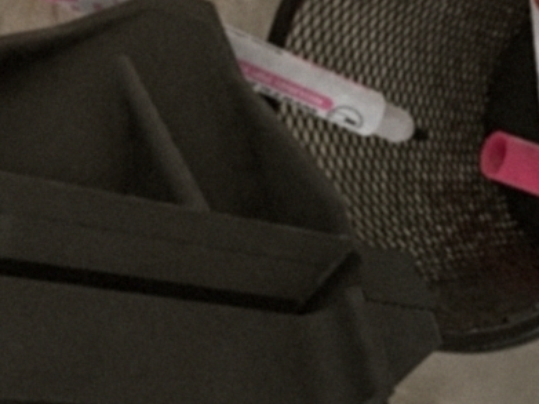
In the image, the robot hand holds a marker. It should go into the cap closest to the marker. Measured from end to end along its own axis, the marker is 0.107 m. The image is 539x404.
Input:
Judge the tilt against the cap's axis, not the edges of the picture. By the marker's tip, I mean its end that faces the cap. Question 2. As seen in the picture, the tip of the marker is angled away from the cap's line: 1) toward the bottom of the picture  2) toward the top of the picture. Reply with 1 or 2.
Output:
1
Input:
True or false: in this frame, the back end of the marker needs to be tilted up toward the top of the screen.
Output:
False
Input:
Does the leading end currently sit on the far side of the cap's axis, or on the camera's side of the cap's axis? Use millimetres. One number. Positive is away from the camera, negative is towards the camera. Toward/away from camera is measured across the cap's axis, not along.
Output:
-0.1
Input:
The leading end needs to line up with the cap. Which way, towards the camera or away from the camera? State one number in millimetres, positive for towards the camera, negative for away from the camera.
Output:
-0.1
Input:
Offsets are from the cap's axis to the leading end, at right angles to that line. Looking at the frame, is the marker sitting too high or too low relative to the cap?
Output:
Too low
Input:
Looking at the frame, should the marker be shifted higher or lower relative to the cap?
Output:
Higher
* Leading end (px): (428, 139)
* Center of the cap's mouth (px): (493, 154)
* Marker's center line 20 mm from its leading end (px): (354, 106)
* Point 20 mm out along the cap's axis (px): (420, 128)
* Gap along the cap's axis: 17.4 mm
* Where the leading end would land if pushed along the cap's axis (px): (492, 161)
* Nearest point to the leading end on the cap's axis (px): (430, 132)
